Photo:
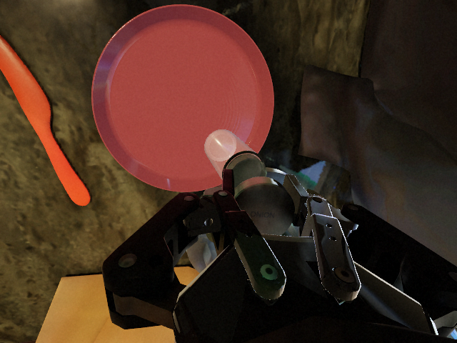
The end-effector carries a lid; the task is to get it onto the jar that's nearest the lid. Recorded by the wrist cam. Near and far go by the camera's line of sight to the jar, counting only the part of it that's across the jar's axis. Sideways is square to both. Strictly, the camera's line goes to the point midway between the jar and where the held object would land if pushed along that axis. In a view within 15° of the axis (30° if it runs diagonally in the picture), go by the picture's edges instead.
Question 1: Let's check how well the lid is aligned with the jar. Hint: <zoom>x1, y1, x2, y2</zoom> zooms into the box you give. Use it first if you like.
<zoom>150, 140, 300, 290</zoom>
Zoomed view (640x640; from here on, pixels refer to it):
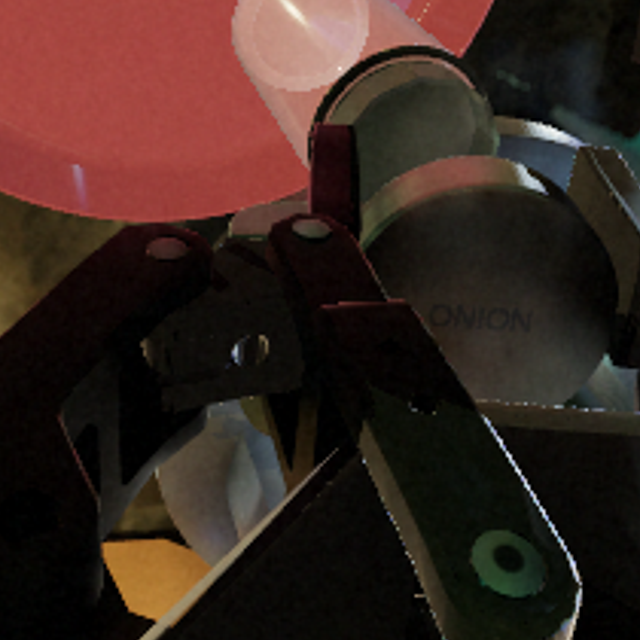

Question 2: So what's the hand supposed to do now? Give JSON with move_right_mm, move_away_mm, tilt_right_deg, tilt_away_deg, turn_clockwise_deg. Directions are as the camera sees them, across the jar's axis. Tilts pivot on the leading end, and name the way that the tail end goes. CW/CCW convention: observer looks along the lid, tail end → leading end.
{"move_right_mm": 7.6, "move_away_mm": 8.4, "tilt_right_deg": 8, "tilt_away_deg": 16, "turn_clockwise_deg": 0}

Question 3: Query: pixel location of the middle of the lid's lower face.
[466, 278]

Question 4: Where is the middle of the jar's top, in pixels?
[419, 158]

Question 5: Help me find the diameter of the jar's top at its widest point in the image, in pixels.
175 px

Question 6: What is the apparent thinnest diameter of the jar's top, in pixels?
141 px

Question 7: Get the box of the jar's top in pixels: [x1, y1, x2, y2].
[336, 77, 498, 233]

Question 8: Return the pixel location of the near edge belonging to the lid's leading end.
[390, 180]

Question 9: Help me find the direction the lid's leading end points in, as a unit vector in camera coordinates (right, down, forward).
[-0.03, -0.31, 0.95]

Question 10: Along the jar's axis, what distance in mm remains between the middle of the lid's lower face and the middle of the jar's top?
45.9 mm

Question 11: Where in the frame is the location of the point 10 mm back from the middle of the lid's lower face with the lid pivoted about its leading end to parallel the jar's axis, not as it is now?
[493, 313]

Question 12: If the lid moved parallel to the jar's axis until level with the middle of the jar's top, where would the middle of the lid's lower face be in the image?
[370, 156]
